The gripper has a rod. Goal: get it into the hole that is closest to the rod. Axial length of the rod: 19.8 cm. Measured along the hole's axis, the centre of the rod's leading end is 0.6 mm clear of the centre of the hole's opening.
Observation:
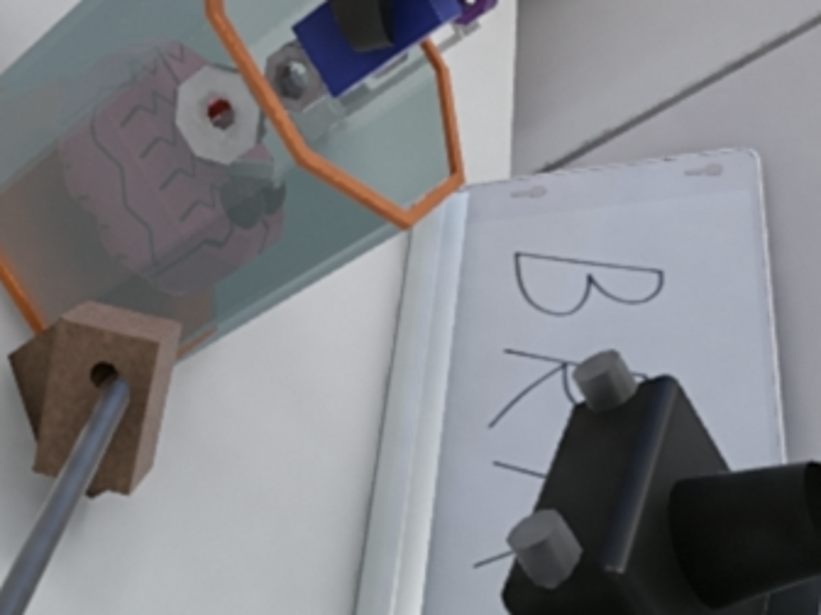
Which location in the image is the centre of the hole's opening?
(104, 375)

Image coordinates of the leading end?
(124, 381)

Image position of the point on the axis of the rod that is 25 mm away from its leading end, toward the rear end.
(99, 429)

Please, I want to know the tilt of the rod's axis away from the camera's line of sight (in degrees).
30

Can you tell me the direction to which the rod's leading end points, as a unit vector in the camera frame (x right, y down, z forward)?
[0.21, -0.52, 0.82]

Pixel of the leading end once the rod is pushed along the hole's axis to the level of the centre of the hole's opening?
(124, 380)

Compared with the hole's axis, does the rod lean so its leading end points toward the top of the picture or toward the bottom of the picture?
Up
